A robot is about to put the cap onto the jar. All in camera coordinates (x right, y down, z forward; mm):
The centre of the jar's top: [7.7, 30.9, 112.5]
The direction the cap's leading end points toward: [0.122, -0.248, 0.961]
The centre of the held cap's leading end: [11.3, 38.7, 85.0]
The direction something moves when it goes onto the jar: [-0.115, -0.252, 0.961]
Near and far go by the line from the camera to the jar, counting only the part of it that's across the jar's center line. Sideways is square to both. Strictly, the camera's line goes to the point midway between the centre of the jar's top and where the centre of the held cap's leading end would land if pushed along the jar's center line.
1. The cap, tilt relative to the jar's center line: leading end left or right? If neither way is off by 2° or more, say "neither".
Right

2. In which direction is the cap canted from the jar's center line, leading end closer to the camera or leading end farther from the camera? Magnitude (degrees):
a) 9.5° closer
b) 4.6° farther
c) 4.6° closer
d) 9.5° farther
b

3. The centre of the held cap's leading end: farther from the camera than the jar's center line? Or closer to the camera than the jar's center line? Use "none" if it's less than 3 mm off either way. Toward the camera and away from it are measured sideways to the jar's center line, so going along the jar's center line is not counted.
none
